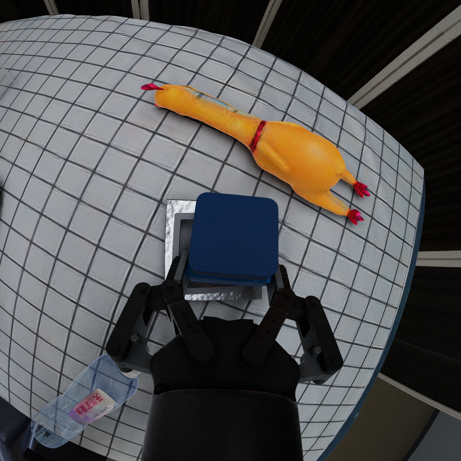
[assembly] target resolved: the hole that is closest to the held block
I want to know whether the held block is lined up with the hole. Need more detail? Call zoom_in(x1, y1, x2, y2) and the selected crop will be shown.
zoom_in(120, 150, 310, 340)
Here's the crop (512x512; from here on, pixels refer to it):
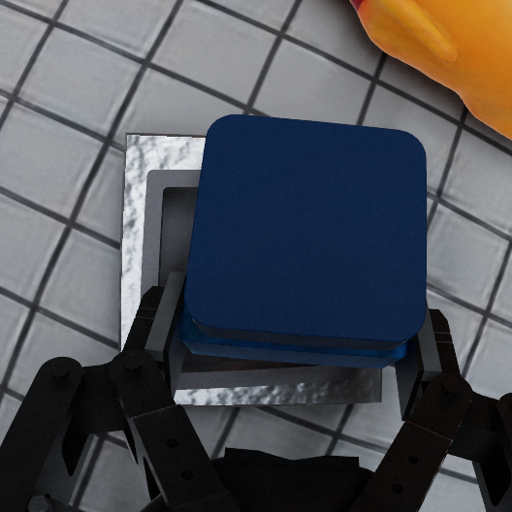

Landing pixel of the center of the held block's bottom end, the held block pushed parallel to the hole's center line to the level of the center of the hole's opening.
(288, 269)

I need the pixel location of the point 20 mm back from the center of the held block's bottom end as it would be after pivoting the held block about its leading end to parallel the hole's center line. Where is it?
(312, 270)

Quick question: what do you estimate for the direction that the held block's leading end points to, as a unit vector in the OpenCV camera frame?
[-0.06, 0.34, 0.94]

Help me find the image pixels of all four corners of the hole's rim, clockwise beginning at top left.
(159, 181), (340, 188), (337, 371), (155, 372)

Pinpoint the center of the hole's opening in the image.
(249, 279)

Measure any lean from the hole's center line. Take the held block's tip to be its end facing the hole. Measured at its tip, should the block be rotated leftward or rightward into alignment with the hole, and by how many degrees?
Leftward, 7°

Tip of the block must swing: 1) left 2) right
1

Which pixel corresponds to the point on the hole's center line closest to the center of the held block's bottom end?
(256, 280)

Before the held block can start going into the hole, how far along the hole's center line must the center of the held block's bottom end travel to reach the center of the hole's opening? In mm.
Can't tell exactly when looking along the axis: about 9 to 33 mm. A side view would help.

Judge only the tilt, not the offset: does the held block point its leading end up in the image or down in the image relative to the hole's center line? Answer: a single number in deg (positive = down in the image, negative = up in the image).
15

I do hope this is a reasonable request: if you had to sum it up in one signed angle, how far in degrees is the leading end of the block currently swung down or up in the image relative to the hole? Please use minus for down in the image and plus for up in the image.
-15°

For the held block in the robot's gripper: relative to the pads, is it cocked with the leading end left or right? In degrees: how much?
0 degrees

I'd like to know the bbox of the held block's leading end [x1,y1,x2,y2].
[190, 168, 399, 378]

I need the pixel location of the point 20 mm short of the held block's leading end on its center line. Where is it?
(303, 253)

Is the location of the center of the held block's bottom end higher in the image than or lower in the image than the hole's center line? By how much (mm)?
Higher, 3.7 mm

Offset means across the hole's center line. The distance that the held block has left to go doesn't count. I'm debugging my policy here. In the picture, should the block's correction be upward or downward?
Downward

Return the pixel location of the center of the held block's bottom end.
(299, 270)

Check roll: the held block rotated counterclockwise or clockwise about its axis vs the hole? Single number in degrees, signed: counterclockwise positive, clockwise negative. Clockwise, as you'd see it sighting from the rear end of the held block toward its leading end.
-8

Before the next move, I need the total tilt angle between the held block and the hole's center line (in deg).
17 degrees
